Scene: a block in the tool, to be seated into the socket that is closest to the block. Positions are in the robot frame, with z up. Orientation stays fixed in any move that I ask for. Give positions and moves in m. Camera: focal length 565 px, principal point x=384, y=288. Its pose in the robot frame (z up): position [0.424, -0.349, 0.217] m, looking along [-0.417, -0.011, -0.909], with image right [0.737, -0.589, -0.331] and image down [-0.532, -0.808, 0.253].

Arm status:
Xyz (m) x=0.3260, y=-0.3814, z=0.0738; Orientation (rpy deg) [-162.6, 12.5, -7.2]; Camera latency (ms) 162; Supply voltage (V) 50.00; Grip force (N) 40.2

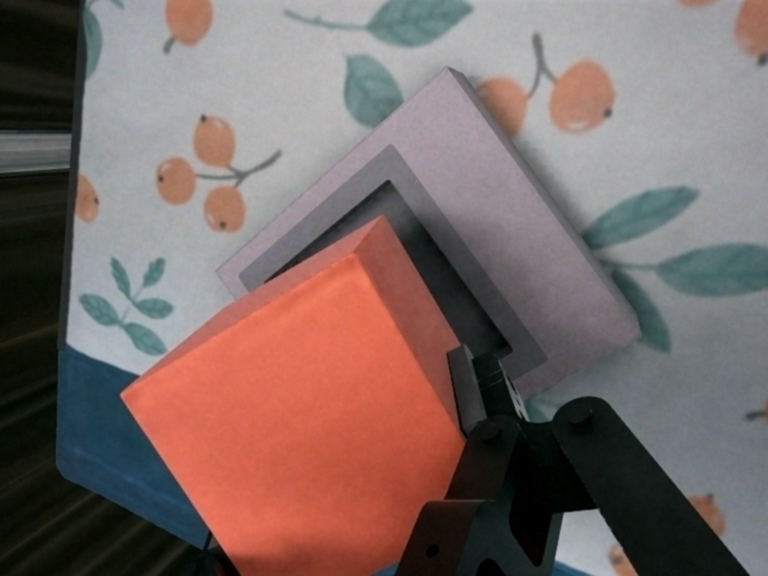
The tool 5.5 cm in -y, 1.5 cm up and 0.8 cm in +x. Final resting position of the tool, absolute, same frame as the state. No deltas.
x=0.3340, y=-0.4364, z=0.0888
